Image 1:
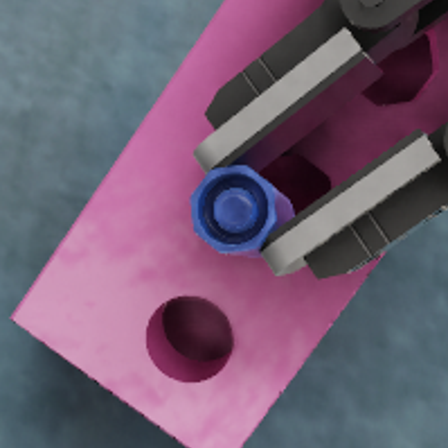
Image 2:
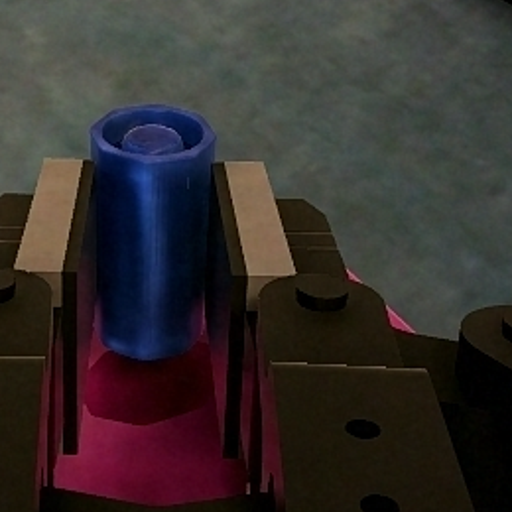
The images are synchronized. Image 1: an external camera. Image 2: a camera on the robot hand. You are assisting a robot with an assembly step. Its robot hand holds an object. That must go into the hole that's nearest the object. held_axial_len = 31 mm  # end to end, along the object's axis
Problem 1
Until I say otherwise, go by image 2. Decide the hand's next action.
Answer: Tilt the object's back end 10° left and 5° away from the camera, pivoting on its leading end. Move the object 6.7 mm towards the camera. Then slide it straight in.
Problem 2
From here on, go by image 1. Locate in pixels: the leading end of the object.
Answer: (259, 221)
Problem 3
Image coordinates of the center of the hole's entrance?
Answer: (287, 202)
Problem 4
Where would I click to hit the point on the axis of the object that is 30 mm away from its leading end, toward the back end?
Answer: (233, 209)
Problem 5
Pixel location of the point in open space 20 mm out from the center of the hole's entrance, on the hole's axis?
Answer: (279, 211)
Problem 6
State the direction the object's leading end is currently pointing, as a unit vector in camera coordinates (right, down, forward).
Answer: [0.14, 0.07, 0.99]
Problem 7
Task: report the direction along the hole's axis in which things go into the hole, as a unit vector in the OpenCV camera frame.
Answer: [0.09, -0.12, 0.99]
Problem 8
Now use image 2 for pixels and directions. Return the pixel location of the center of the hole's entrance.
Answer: (151, 378)
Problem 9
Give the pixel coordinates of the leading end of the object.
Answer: (148, 327)
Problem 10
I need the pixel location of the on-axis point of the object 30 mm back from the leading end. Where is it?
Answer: (152, 138)
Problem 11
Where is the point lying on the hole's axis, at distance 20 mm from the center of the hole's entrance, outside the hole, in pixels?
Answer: (125, 252)
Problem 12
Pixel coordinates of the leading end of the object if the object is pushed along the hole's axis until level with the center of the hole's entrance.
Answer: (152, 350)
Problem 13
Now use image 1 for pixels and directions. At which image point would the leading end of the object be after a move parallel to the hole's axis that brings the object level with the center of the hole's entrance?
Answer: (261, 219)
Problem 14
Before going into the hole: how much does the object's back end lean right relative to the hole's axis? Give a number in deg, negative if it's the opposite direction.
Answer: -3
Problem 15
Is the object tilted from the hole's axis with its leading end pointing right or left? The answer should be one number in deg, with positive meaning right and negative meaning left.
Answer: 3
